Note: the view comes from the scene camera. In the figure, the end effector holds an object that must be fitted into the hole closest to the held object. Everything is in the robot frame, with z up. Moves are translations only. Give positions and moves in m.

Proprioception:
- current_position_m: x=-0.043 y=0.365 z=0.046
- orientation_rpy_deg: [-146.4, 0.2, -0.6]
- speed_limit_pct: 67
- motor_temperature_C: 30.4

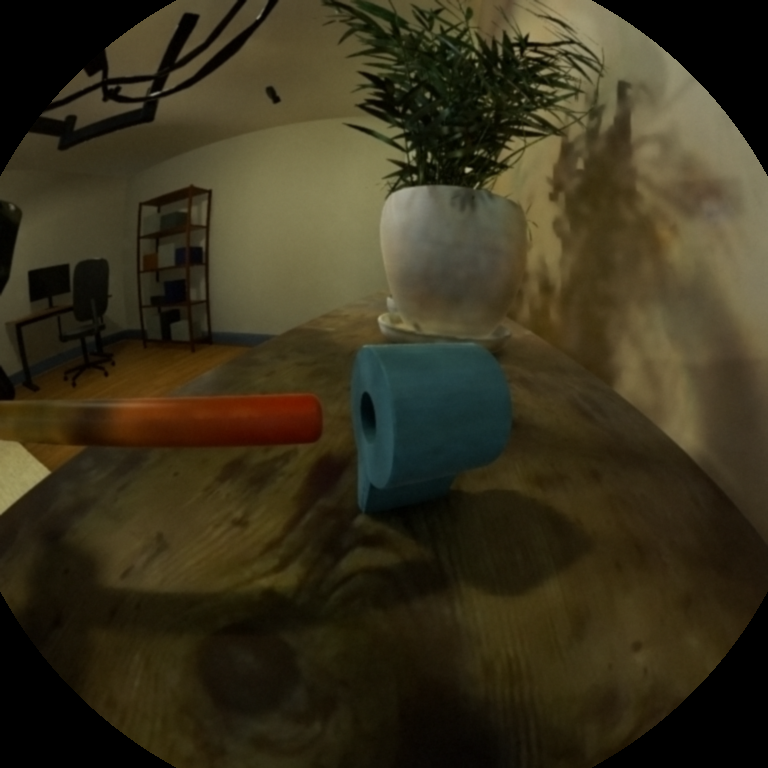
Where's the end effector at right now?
x=-0.043 y=0.365 z=0.046
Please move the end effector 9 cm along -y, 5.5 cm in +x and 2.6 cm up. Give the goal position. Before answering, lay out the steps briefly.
Now at x=-0.043 y=0.365 z=0.046
Move by x=0.055 y=-0.090 z=0.026
x: -0.043 + 0.055 = 0.012
y: 0.365 - 0.090 = 0.275
z: 0.046 + 0.026 = 0.072
Final answer: x=0.012 y=0.275 z=0.072
